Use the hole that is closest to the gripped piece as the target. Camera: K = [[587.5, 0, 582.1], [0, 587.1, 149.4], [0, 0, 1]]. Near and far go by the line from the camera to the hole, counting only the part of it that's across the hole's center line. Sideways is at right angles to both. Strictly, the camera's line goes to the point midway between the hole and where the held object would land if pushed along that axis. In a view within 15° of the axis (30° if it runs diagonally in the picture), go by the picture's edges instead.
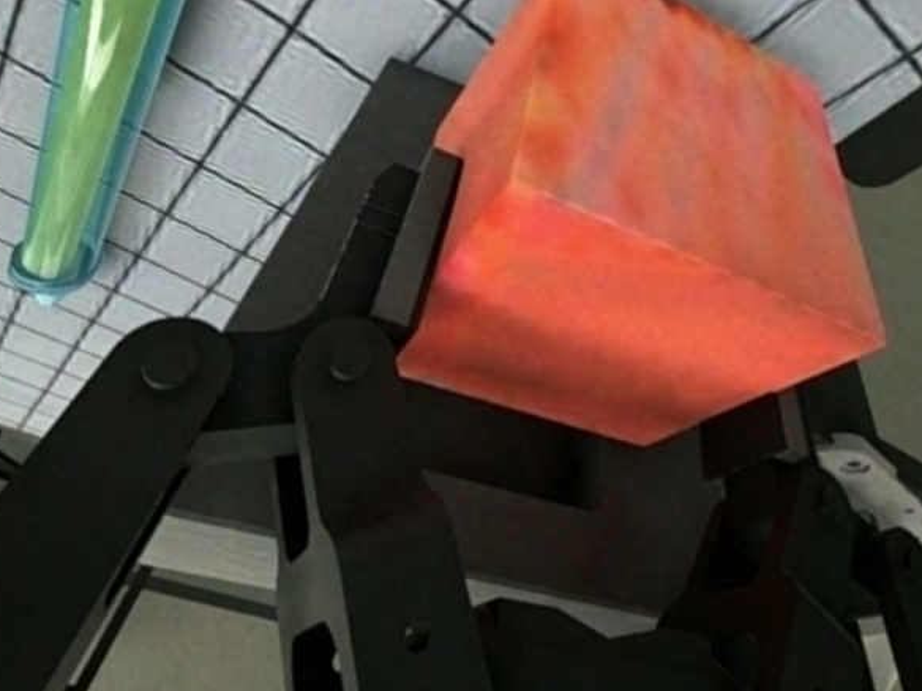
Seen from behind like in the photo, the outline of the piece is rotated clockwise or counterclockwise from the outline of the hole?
counterclockwise
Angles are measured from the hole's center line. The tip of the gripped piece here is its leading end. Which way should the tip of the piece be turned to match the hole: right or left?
Right
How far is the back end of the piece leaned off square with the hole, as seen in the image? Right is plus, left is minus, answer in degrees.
8°
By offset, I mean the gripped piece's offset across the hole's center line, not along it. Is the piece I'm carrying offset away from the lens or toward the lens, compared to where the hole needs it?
It's offset away from the lens.
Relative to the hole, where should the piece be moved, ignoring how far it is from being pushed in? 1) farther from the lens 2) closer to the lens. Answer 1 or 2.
2
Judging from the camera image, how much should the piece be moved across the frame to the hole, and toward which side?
5 mm toward the left
